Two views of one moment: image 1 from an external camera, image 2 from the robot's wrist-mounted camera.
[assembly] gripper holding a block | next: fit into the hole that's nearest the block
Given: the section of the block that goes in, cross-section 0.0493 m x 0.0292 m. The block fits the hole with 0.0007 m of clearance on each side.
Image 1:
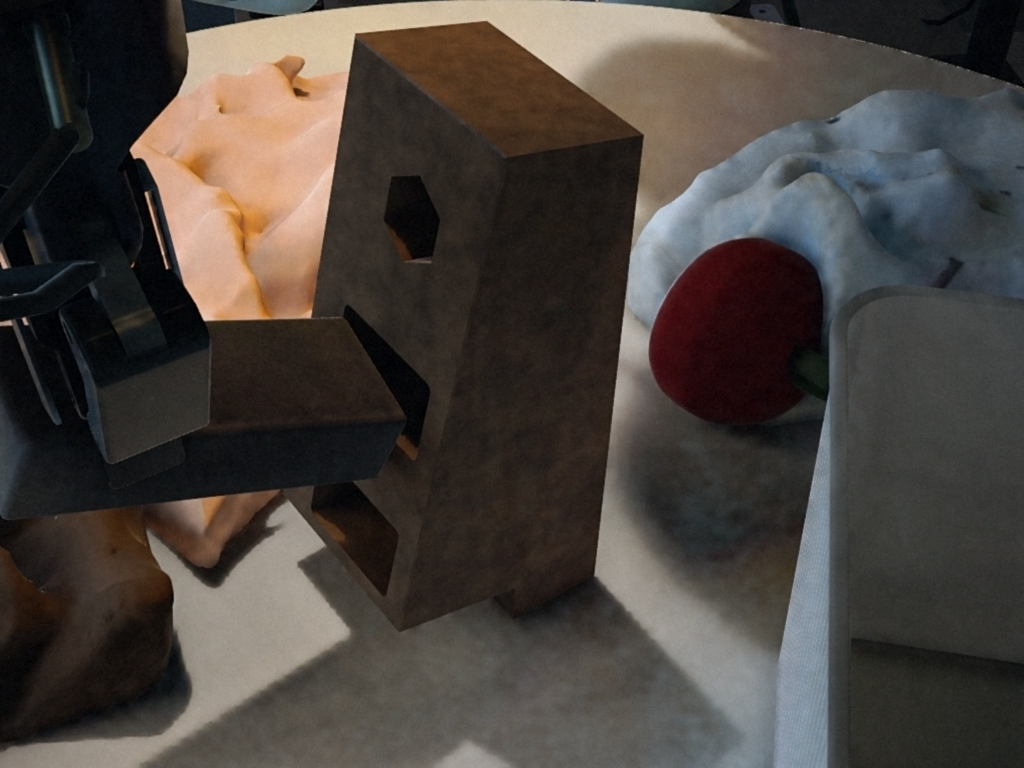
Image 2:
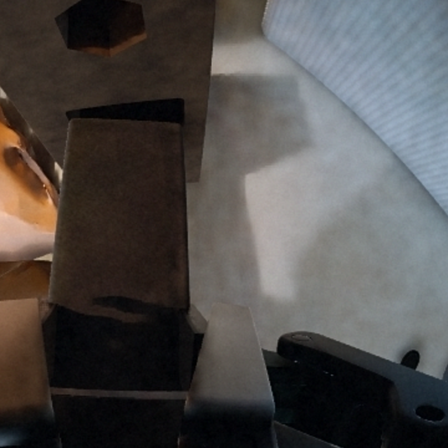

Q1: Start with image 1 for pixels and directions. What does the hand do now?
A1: Swing the block's tail end 9° down in the image and 4° away from the camera, pivoting on its leading end. Turn it 10° counterclockwise, as seen from its tail end. Move the block 0.36 cm up in the image and 0.68 cm toward the camera. Then push it straight in.
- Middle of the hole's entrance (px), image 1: (380, 381)
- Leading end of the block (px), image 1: (362, 397)
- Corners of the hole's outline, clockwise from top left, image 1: (345, 301), (431, 387), (415, 463), (333, 375)
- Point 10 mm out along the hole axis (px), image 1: (354, 387)
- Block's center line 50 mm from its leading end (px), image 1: (227, 406)
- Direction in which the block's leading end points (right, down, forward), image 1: [0.77, -0.05, 0.64]
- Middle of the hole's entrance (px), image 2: (128, 121)
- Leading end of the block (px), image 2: (125, 137)
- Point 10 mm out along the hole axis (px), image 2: (129, 141)
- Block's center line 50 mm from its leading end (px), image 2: (121, 237)
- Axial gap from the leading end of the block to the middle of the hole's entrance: 0.40 cm
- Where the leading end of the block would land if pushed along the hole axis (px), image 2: (124, 129)
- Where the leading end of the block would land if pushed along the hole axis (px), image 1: (372, 394)
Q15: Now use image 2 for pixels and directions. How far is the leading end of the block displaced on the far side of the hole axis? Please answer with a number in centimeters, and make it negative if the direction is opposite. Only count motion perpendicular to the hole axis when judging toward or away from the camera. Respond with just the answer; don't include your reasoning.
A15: 0.75
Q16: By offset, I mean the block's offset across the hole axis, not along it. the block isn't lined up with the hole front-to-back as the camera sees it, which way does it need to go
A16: forward, toward the camera
